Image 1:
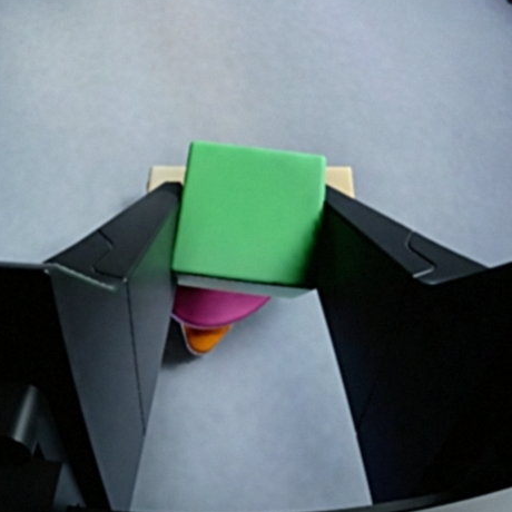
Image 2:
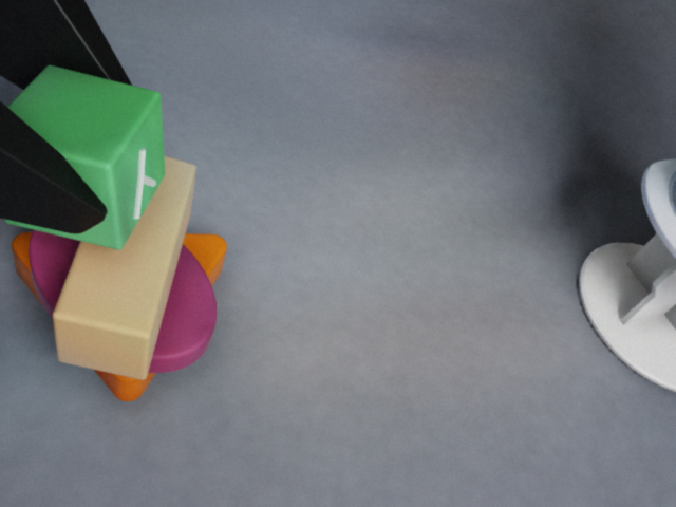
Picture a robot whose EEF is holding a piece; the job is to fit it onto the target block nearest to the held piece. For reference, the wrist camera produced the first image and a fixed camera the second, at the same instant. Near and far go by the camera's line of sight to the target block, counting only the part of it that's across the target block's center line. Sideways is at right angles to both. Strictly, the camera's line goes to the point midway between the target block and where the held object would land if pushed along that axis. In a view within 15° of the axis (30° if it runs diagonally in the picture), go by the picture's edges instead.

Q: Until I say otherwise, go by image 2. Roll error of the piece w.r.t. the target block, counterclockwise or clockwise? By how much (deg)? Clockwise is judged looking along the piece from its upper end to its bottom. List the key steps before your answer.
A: Across its bottom, its midline runs from (36, 184) to (145, 211)
Matched to the target block, that would run from (32, 190) to (148, 205)
So it's rolled about 9° clockwise
Final answer: 9 degrees clockwise

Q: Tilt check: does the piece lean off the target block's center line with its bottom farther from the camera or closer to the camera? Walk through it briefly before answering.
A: Bottom at (91, 197)
20 mm back along its center line: (79, 132)
If it were straight, that would be at (89, 138)
The difference has a component of 5.1 px farther from the camera
At about 3.05 px/mm, that's 5.1 / 3.05 = 1.7 mm
Its upper end leans asin(1.7 / 20) = 5° that way, so its bottom points closer to the camera
Final answer: closer

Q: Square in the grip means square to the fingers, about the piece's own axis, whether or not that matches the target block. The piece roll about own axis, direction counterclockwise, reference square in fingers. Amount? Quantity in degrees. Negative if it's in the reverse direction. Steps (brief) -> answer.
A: Across its bottom, its midline runs from (36, 184) to (145, 211)
Square in the fingers, that would run from (33, 189) to (148, 206)
So it's rolled about 7° clockwise
Final answer: -7

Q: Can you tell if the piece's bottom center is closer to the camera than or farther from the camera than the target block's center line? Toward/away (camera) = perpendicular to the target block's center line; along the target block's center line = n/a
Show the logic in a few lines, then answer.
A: Image 2: bottom at (91, 197), target block at (132, 228)
Image 1: bottom at (242, 237), target block at (252, 202)
Let g be the gap along the axis, d the offset away from image 2's camera, and s the offset to the right in image 2
s ≈ -9.8 mm
In image 2 it looks 7.0 mm out along the axis: 0.64 g + 0.77 d + 0.03 s = 7.0
In image 1 it looks -9.2 mm out along the axis: 0.41 g - 0.53 d + 0.74 s = -9.2
Solving: g = 3.6 mm, d = 6.5 mm
Final answer: farther

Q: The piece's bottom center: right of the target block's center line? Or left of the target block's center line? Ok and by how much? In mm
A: 9.8 mm left

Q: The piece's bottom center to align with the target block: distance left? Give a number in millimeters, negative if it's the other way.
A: -9.8

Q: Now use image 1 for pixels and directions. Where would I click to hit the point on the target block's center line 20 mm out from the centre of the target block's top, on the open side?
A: (264, 168)

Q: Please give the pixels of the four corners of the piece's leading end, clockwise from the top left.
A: (193, 177), (305, 191), (295, 299), (176, 284)

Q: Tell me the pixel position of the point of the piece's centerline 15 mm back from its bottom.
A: (247, 224)

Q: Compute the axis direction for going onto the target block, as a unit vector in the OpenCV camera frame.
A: [-0.02, 0.45, 0.89]

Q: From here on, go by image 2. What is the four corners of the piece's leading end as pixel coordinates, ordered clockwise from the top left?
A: (64, 149), (168, 174), (121, 253), (4, 224)

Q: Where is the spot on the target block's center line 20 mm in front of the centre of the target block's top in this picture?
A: (135, 172)

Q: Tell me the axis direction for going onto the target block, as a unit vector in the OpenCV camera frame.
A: [-0.27, 0.61, 0.75]

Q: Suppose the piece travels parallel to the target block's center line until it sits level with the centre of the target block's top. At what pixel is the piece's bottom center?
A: (91, 207)

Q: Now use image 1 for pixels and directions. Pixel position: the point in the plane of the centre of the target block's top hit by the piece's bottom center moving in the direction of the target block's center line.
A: (241, 242)

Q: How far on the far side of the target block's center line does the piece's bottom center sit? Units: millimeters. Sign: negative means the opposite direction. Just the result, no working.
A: -11.7

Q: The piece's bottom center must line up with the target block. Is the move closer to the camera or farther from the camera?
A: farther
